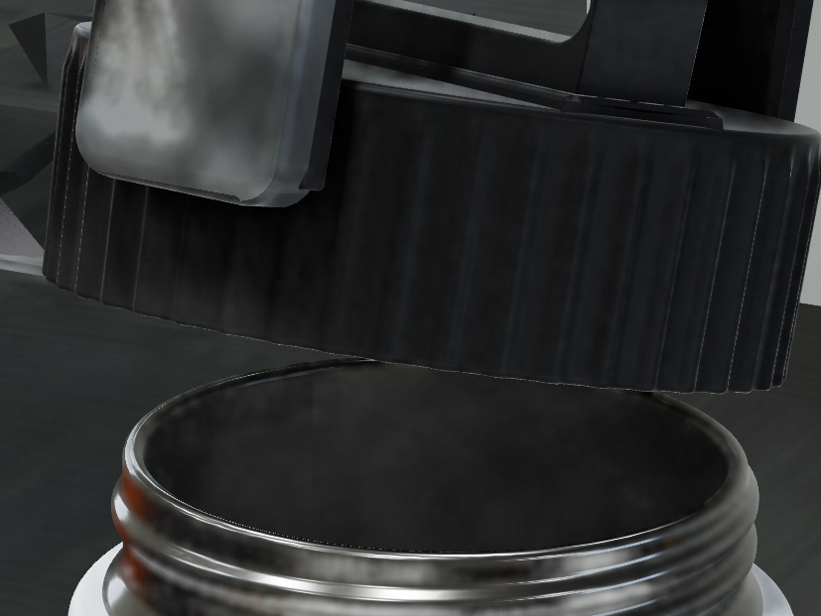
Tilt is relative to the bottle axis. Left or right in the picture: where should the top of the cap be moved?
Left
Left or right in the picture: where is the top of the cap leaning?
Right
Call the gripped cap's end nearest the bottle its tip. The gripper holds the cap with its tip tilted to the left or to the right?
The tip is tilted to the left.
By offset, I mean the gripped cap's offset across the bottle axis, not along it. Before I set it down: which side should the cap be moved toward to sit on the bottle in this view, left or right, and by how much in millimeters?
Right, 2.3 millimeters
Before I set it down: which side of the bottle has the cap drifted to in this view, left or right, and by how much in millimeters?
Left, 2.3 millimeters
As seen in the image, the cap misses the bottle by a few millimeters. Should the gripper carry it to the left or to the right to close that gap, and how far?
To the right, 2.3 mm
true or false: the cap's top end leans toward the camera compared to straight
false
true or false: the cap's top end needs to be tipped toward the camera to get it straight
true
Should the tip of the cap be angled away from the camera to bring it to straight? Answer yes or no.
yes
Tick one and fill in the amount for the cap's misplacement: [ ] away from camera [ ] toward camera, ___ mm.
Away from camera, 1.5 mm
